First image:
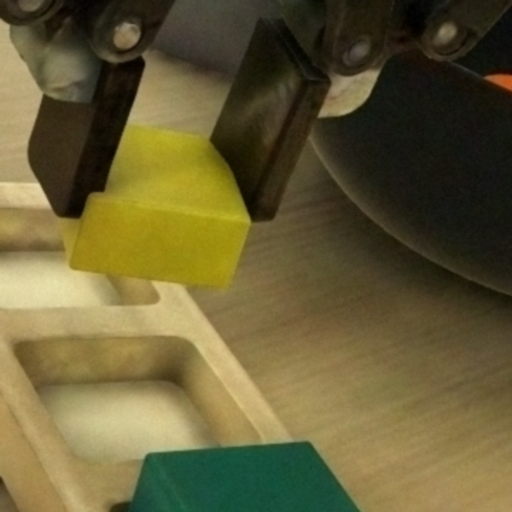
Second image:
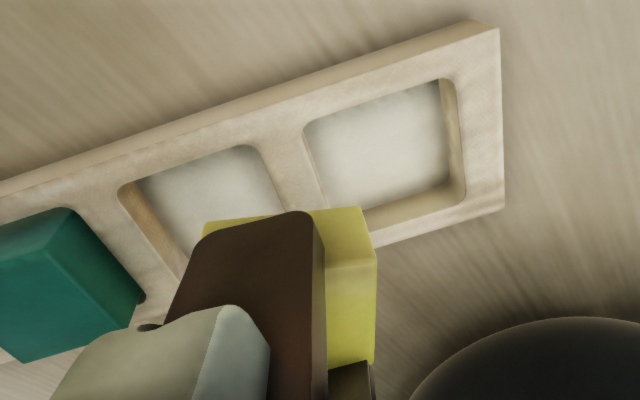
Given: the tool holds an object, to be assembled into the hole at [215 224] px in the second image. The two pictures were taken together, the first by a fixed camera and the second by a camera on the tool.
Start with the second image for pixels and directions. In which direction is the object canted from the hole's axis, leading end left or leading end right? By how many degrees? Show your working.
Leading end at (290,267)
10 mm back along its center line: (292,301)
If it were straight, that would be at (293,300)
The difference has a component of 0.8 px left
At about 4.84 px/mm, that's 0.8 / 4.84 = 0.2 mm
Its back end leans asin(0.2 / 10) = 1° that way, so its leading end points right
Answer: right, 1°
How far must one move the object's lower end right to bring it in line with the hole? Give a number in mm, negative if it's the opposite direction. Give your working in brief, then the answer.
Leading end at (290,267), hole at (215,224)
Gap along the axis ≈ 23.6 mm
Pushed straight in, it lands at (286,208)
Its miss has a component of 70.1 px right
Scale that way ≈ 3.64 px/mm
Offset = 70.1 / 3.64 = 19.3 mm
Answer: -19.3
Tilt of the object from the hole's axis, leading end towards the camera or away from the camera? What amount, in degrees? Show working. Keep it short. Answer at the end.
If it were straight, the object would be seen about 43° from end-on
It's seen about 45° from end-on
Its back end leans 45 - 43 = 2° away from the camera, so its leading end points towards the camera
Answer: towards, 2°
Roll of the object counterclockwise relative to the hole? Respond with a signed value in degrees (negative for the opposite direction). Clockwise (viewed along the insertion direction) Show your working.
Across its leading end, its midline runs from (219,275) to (360,259)
Matched to the hole, that would run from (225,286) to (358,247)
So it's rolled about 13° clockwise
Answer: -13
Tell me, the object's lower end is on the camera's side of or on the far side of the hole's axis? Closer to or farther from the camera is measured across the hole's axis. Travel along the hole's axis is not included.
camera's side
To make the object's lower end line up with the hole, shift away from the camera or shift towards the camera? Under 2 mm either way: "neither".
away
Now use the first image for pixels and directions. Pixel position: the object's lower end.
(137,237)
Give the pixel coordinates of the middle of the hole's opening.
(137,394)
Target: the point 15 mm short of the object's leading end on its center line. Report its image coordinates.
(157,173)
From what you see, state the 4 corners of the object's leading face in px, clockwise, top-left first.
(48,184), (199,207), (228,292), (68,271)
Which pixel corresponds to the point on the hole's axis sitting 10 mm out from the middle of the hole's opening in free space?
(150,352)
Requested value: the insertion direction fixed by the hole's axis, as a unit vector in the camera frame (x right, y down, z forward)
[-0.31, 0.84, 0.44]
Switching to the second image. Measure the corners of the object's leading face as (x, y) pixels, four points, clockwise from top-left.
(203,219), (360,202), (360,304), (233,319)
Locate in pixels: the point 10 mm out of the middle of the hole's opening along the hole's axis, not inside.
(210,247)
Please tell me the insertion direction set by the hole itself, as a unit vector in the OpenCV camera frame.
[-0.11, -0.55, 0.83]
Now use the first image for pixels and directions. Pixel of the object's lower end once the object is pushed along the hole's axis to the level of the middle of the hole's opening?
(110,335)
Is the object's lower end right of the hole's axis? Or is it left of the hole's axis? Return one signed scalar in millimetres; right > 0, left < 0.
-8.5
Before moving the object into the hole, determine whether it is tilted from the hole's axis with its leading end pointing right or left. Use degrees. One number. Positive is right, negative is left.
-1
